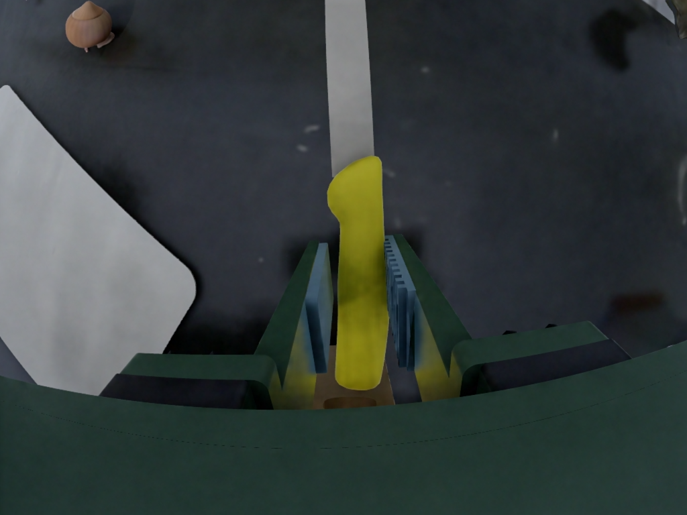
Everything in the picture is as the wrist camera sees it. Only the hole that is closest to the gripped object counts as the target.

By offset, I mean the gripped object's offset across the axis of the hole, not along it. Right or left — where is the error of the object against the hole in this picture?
Right
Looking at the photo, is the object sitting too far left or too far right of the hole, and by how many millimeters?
Too far right, 4.3 mm
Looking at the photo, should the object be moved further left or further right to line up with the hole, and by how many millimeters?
Further left, 4.3 mm
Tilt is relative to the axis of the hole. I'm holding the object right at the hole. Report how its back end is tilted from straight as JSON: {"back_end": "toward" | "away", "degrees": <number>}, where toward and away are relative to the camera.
{"back_end": "toward", "degrees": 14}
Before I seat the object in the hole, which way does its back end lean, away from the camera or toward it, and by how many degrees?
Toward the camera, by 14 degrees.
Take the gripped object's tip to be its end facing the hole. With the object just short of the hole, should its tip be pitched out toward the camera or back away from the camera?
Out toward the camera
